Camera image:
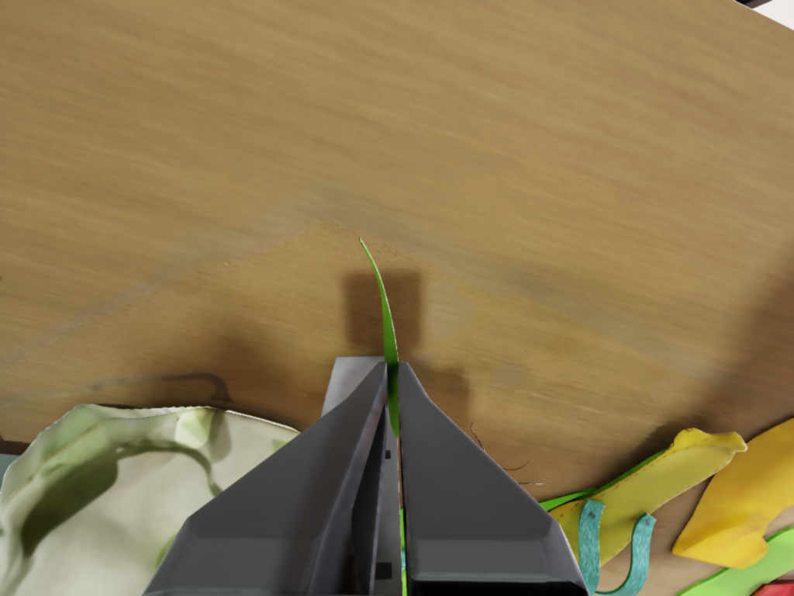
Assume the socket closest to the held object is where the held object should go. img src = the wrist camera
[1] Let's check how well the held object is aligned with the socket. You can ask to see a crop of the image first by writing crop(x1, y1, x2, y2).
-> crop(340, 370, 480, 510)
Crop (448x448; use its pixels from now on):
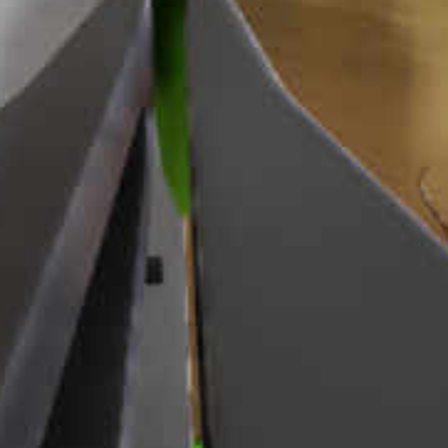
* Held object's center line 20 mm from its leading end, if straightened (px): (188, 84)
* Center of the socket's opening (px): (133, 271)
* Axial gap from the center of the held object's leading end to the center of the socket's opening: 12.4 mm
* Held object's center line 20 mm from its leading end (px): (173, 86)
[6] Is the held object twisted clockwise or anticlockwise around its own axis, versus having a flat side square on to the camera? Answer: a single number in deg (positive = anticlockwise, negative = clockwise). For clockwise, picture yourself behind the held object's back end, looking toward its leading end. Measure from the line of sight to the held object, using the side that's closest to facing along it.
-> -5
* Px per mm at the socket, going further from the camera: 6.6
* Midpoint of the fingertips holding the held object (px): (172, 15)
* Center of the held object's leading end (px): (187, 208)
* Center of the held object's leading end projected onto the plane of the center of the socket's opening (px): (187, 277)
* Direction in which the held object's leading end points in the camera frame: [0.09, 0.91, 0.41]
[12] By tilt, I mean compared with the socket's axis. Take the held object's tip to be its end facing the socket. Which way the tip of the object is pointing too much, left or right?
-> It points too much to the right.
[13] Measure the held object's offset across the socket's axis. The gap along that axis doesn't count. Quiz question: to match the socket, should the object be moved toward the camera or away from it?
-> Away from it
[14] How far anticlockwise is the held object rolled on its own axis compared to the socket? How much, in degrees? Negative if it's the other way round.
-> -1
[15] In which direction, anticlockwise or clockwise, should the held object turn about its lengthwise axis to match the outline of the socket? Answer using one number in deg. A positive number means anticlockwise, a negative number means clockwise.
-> 1
